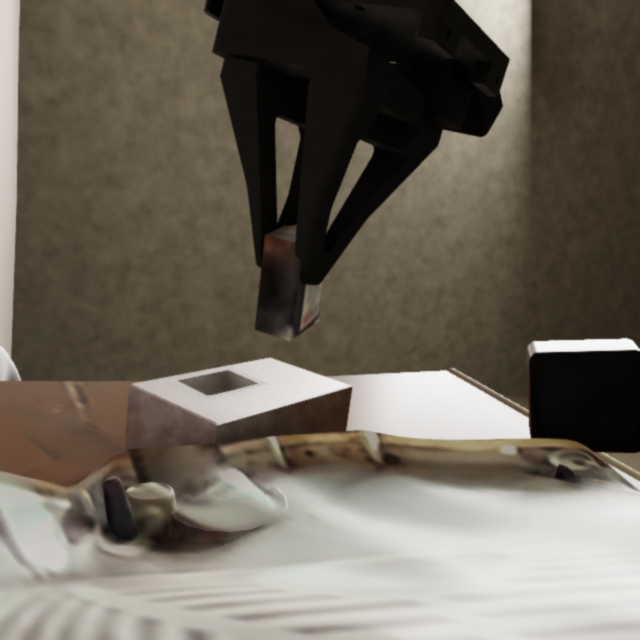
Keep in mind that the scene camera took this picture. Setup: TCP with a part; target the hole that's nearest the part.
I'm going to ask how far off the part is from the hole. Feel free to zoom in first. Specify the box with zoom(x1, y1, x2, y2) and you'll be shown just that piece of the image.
zoom(40, 130, 400, 490)
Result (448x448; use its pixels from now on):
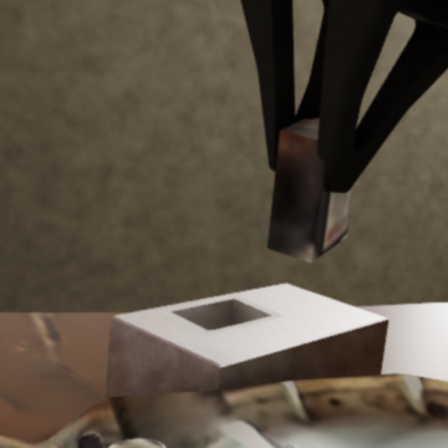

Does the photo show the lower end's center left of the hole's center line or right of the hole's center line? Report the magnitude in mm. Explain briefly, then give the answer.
Lower end at (308, 242), hole at (222, 313)
Gap along the axis ≈ 28.9 mm
Pushed straight in, it lands at (298, 323)
Its miss has a component of 76.3 px right
Scale that way ≈ 2.91 px/mm
Offset = 76.3 / 2.91 = 26.2 mm
=> 26.2 mm right

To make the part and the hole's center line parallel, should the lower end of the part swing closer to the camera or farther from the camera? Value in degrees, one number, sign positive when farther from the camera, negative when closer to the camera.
-11

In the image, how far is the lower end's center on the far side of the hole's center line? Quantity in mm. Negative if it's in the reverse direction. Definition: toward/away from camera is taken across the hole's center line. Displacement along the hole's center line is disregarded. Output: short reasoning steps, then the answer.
Lower end at (308, 242), hole at (222, 313)
Gap along the axis ≈ 28.9 mm
Pushed straight in, it lands at (298, 323)
Its miss has a component of 2.2 px closer to the camera
Scale that way ≈ 0.9 px/mm
Offset = 2.2 / 0.9 = 2.4 mm
=> -2.4

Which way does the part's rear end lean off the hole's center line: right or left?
left

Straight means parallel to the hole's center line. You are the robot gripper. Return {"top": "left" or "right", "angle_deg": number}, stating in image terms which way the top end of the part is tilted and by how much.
{"top": "left", "angle_deg": 4}
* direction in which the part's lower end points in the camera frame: [-0.07, 0.92, 0.39]
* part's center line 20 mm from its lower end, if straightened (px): (315, 183)
